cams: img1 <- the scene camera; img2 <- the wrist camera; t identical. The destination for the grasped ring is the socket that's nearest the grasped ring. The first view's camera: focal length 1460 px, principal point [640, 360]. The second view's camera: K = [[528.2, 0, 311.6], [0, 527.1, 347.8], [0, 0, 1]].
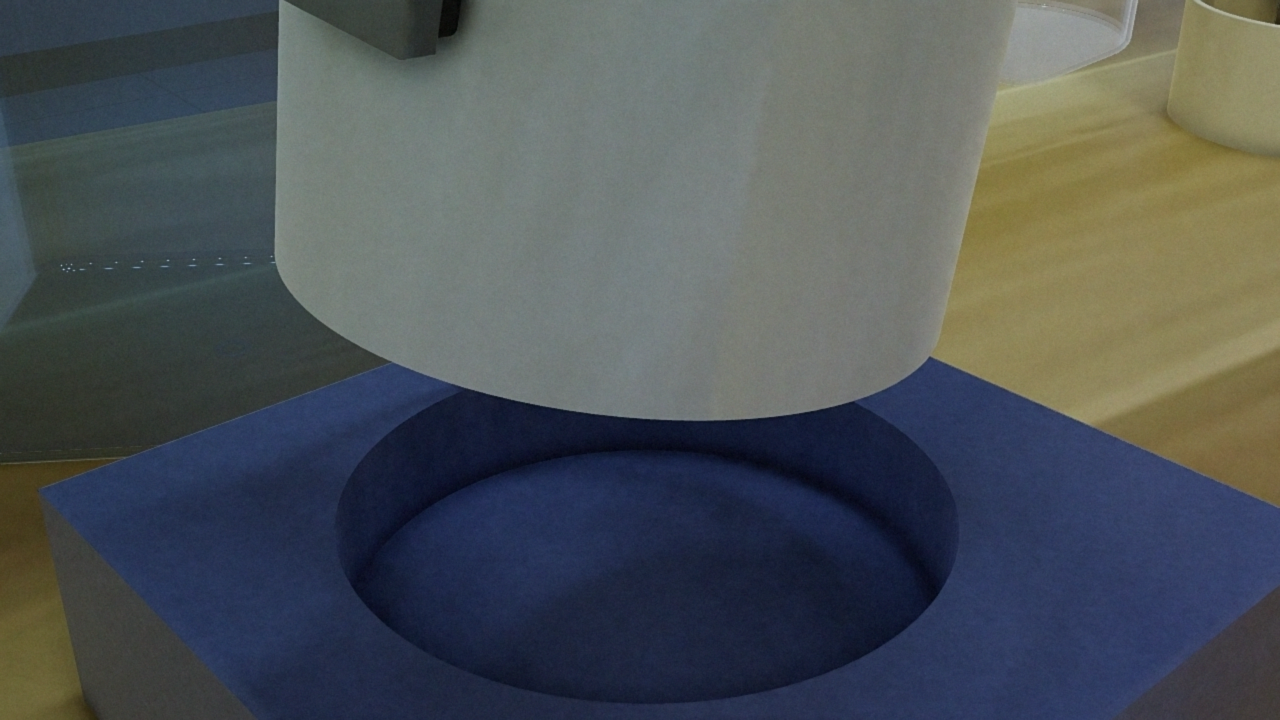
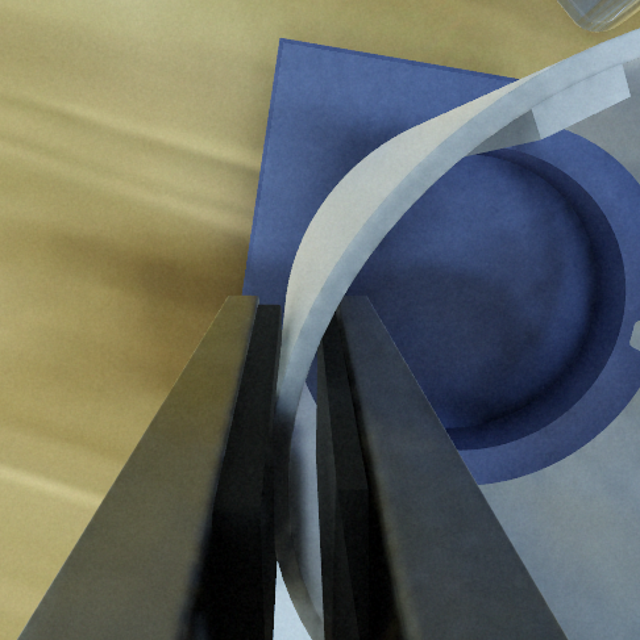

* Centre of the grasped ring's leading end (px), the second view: [482, 322]
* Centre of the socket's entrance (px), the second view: [464, 308]
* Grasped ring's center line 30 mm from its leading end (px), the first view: [642, 25]
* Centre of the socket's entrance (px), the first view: [646, 498]
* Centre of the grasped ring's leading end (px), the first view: [613, 262]
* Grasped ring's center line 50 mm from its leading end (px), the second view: [620, 430]
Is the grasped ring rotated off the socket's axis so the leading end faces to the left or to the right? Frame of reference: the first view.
Left
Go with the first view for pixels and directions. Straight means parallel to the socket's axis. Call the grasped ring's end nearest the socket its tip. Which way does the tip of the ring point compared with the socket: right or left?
Left
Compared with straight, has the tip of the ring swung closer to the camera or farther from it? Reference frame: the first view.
closer
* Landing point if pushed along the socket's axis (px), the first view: [615, 503]
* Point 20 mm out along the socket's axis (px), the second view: [481, 321]
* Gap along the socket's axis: 0.036 m
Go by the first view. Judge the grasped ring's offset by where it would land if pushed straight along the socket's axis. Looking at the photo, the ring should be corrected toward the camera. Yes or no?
No
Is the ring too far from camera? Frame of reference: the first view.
No
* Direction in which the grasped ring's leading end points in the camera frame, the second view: [-0.02, -0.31, 0.95]
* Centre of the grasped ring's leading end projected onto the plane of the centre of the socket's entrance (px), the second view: [451, 298]
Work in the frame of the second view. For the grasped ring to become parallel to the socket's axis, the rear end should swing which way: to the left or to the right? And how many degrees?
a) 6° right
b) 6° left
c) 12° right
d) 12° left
b
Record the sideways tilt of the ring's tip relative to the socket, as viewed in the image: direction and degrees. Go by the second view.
Left, 6°
